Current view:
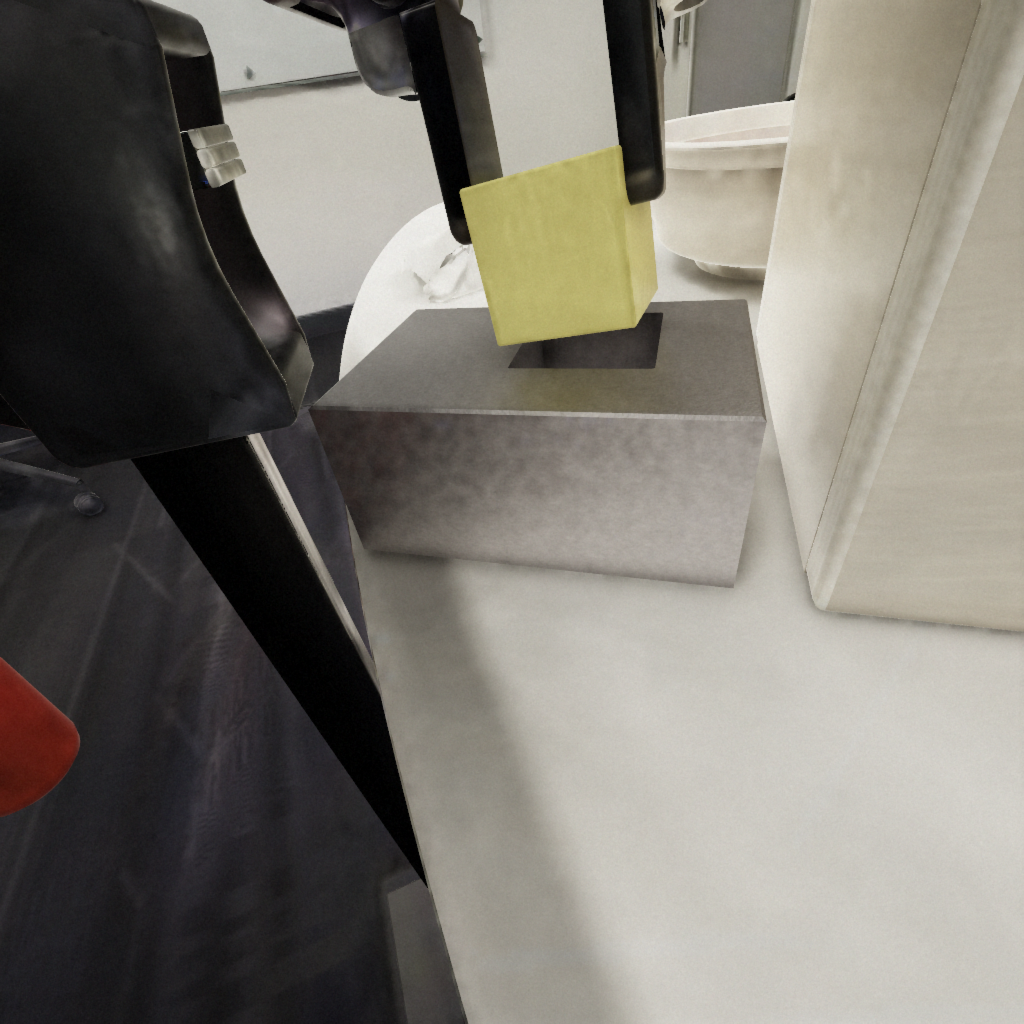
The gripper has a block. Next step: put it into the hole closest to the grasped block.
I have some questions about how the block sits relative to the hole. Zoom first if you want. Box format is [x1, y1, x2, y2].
[420, 90, 740, 410]
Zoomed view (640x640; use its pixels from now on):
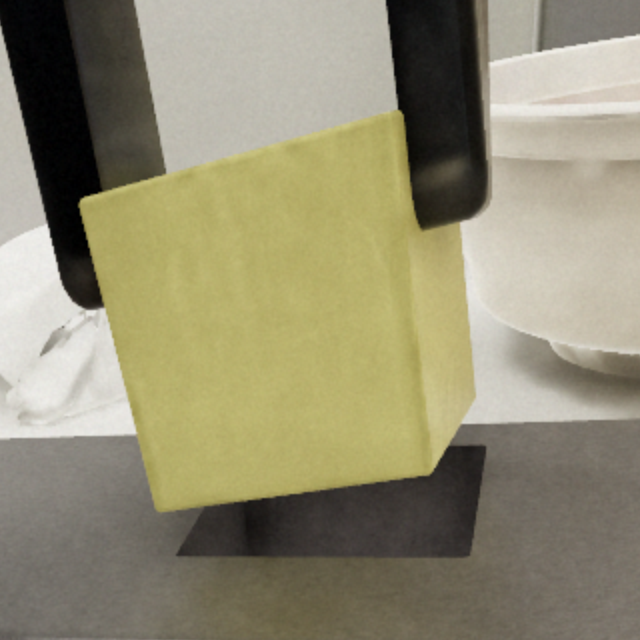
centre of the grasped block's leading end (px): (322, 455)
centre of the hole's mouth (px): (339, 497)
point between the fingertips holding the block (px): (286, 260)
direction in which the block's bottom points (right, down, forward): [0.23, 0.83, 0.50]
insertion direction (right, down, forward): [0.12, 0.77, 0.63]
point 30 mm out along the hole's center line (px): (330, 203)
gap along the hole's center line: 5.6 mm
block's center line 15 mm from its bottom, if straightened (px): (316, 311)
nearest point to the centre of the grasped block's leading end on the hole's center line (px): (338, 449)
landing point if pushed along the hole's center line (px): (324, 503)

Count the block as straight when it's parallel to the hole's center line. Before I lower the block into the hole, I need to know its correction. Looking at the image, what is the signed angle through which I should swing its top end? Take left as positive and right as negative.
-7°

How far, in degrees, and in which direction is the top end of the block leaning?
7° to the left

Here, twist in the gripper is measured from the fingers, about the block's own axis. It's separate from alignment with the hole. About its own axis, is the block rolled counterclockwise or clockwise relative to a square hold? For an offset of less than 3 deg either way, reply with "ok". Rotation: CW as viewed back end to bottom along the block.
clockwise

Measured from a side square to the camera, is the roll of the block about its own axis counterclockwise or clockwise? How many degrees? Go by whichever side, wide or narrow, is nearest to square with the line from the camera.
17 deg clockwise

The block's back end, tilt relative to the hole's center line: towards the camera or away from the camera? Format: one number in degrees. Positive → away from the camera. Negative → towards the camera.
7

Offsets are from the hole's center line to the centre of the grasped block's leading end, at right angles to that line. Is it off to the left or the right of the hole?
left

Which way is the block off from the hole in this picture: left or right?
left

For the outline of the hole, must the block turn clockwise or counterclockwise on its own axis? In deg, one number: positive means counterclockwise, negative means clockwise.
4
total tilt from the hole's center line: 10 deg
